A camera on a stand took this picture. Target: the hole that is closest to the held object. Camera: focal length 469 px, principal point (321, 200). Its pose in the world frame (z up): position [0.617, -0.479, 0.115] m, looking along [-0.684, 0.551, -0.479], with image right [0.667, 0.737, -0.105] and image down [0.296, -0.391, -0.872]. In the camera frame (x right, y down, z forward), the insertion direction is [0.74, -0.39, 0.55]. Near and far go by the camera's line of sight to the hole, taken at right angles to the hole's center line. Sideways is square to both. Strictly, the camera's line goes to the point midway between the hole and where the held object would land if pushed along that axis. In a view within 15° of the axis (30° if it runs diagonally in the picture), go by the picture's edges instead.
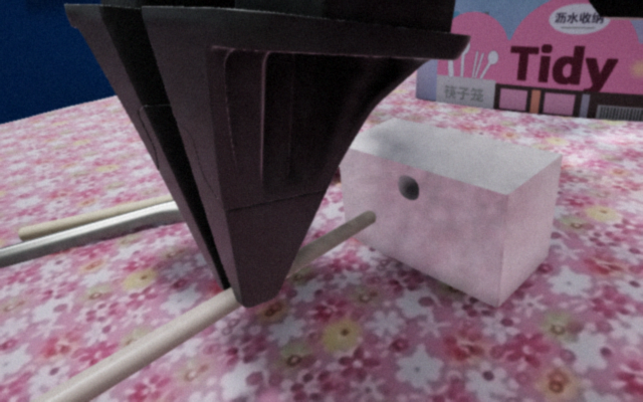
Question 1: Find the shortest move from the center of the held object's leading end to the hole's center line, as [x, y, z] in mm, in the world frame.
[-0.2, 0.0, 2.2]
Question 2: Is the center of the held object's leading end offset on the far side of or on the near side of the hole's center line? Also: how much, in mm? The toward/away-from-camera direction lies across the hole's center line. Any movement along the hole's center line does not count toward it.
Far side, 1.2 mm
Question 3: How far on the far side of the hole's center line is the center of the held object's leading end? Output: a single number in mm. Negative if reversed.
1.2
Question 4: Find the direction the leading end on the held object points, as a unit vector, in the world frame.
[0.00, 1.00, 0.00]
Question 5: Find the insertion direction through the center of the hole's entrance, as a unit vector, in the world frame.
[0.00, 1.00, 0.00]
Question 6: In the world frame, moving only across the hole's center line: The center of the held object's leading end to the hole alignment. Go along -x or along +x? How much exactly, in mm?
-x, 0.2 mm
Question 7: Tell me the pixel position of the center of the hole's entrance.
(408, 187)
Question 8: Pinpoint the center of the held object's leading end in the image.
(372, 215)
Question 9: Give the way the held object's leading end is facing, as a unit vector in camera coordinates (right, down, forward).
[0.74, -0.39, 0.55]
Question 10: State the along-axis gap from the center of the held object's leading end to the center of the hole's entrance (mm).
19.0 mm
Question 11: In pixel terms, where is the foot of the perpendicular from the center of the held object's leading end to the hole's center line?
(371, 209)
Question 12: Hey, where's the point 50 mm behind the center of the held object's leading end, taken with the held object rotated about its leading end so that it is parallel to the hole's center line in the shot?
(245, 292)
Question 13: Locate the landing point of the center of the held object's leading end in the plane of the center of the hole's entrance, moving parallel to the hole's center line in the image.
(409, 193)
